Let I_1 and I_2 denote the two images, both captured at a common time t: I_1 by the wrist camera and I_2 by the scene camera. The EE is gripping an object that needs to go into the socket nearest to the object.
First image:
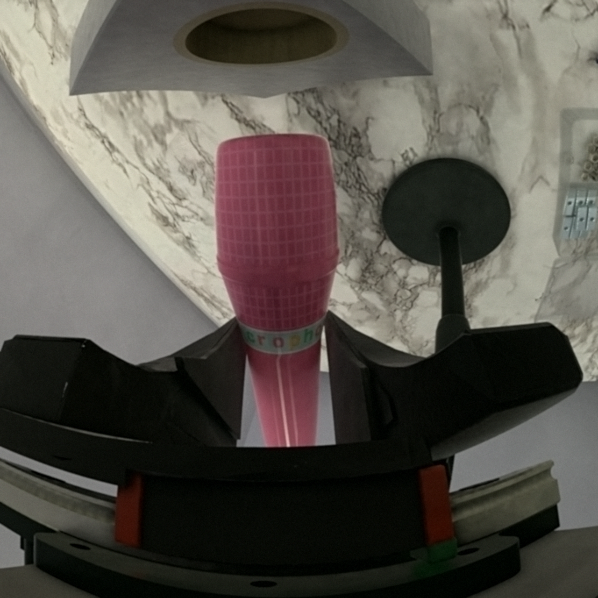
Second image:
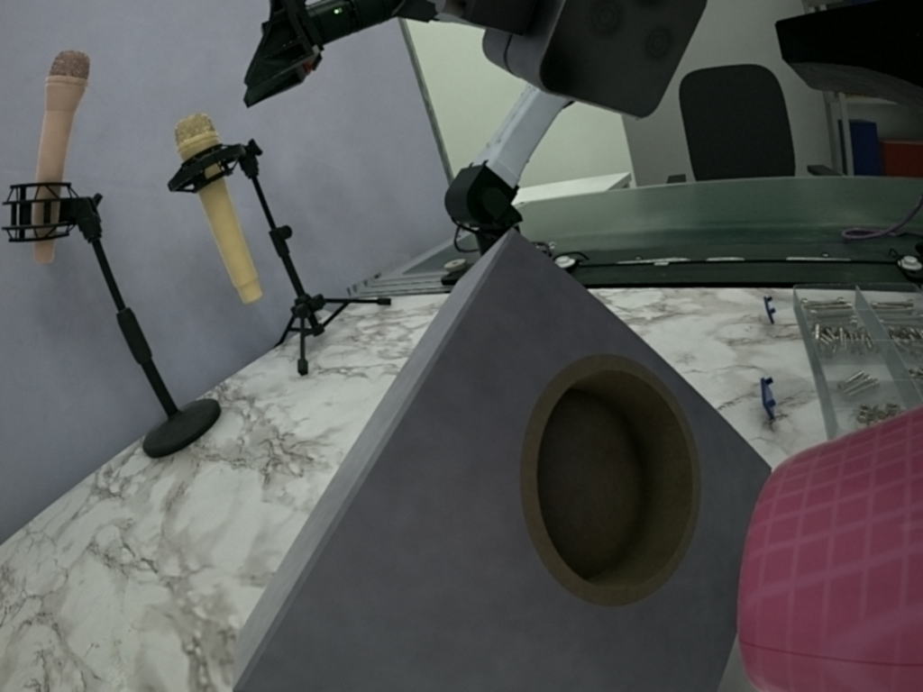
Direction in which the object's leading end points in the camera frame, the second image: [-0.45, 0.29, 0.85]
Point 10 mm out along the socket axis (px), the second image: (667,472)
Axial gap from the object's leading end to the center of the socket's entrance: 28.6 mm
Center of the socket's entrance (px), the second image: (627,477)
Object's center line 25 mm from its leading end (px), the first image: (275,203)

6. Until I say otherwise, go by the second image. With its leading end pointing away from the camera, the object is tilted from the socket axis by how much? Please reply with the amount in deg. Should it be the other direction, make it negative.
-1
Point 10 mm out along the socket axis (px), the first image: (261,71)

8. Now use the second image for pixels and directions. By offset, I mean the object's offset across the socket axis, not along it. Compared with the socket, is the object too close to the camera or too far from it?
Too far

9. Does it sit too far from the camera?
Yes.
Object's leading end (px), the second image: (785,575)
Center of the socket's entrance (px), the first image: (261,41)
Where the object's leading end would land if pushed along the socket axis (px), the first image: (271,63)
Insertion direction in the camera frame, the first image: [-0.01, -0.90, -0.44]
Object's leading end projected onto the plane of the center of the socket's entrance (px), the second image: (658,573)
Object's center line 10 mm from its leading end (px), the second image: (841,573)
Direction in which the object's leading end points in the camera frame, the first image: [-0.03, -0.89, -0.46]
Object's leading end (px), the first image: (272,137)

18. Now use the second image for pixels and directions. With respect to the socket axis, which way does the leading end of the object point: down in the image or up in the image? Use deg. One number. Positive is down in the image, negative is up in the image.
-1
